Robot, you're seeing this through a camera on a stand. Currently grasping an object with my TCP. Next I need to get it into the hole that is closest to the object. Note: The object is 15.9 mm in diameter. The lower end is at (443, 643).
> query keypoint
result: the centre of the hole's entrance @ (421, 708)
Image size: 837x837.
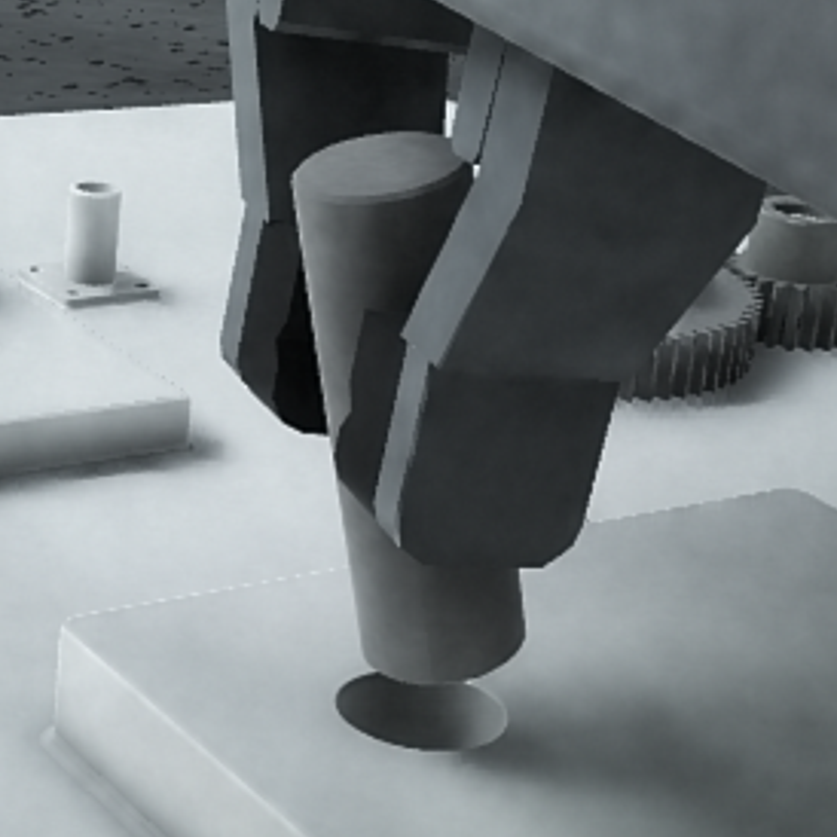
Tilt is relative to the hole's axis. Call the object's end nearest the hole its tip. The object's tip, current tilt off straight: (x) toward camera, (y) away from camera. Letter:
y
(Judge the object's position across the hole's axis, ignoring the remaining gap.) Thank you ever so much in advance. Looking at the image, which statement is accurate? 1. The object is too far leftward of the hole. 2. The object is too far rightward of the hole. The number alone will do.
2
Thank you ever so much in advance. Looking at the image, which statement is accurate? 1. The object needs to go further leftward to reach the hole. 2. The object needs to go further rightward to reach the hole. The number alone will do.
1
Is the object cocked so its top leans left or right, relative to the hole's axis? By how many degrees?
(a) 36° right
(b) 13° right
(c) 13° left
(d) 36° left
c
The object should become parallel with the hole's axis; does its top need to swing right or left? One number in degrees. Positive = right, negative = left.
13
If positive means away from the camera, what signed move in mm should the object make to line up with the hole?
+3.1 mm
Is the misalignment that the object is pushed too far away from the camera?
No
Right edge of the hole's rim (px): (506, 720)
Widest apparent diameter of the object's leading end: 166 px
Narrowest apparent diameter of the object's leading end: 86 px
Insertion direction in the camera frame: [-0.09, 0.92, 0.38]
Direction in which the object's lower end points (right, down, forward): [0.15, 0.88, 0.46]
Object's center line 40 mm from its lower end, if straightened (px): (497, 245)
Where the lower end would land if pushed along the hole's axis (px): (432, 724)
